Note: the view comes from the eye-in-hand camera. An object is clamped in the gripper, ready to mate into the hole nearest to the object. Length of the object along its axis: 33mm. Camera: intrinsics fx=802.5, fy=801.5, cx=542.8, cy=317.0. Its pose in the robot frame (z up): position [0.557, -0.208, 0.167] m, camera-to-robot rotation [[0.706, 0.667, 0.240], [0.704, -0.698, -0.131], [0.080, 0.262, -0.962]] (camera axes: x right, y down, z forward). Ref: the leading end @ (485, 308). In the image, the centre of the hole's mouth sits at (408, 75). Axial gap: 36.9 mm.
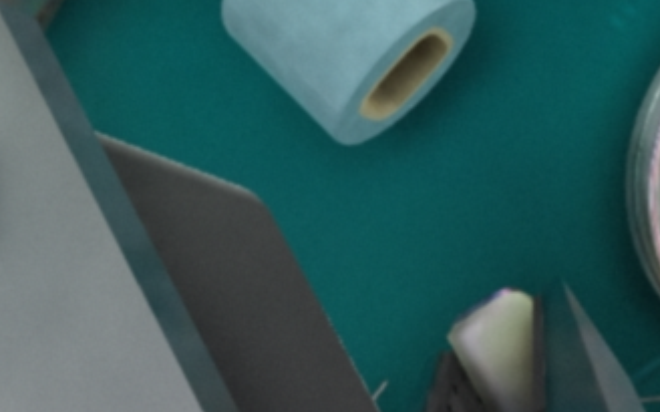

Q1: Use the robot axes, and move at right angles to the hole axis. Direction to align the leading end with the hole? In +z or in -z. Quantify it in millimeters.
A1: +z, 3 mm
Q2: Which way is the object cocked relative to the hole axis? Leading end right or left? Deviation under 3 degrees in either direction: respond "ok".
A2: right
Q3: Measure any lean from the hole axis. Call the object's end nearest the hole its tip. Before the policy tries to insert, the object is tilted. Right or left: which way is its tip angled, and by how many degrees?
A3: Right, 14 degrees
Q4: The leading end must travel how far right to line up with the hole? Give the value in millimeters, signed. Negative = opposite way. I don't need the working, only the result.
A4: 19
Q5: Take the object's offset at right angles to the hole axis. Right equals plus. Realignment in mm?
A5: 19 mm
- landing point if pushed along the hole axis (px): (337, 159)
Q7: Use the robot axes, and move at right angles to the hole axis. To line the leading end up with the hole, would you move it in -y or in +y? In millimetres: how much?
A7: +y, 19 mm
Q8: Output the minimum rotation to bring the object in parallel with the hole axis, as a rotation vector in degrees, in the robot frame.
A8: [-3, 16, 12]
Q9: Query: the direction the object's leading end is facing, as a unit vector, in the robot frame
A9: [-0.86, 0.21, -0.47]
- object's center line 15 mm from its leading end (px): (527, 380)
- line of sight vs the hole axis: 73 degrees
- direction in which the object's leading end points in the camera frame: [-0.50, -0.84, 0.22]
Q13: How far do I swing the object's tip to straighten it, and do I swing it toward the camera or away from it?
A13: 15°, toward the camera
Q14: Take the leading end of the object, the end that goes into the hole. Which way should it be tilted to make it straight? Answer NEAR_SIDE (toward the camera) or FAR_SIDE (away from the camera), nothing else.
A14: NEAR_SIDE
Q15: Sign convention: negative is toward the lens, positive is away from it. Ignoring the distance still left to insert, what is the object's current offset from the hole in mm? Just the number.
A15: 5
